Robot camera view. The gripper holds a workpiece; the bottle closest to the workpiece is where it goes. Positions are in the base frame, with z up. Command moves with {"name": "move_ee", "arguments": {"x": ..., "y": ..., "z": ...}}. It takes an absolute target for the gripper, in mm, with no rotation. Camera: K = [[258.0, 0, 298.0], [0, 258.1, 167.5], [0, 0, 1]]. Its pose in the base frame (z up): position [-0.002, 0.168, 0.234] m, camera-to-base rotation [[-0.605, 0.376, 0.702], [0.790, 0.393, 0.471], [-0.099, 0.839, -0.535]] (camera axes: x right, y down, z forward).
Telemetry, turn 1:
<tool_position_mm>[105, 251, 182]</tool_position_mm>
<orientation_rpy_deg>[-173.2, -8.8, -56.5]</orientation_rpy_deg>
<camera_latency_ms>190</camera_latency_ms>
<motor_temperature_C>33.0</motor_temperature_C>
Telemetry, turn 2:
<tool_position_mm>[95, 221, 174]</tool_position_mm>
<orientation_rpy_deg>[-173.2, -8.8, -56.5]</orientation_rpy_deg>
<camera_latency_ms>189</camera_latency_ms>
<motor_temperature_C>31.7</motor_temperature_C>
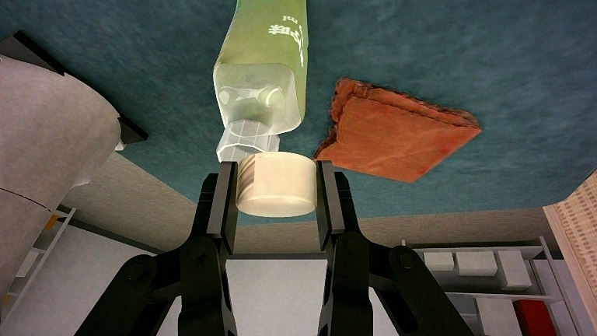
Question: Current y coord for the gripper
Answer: 221
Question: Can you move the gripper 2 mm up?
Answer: {"name": "move_ee", "arguments": {"x": 95, "y": 221, "z": 176}}
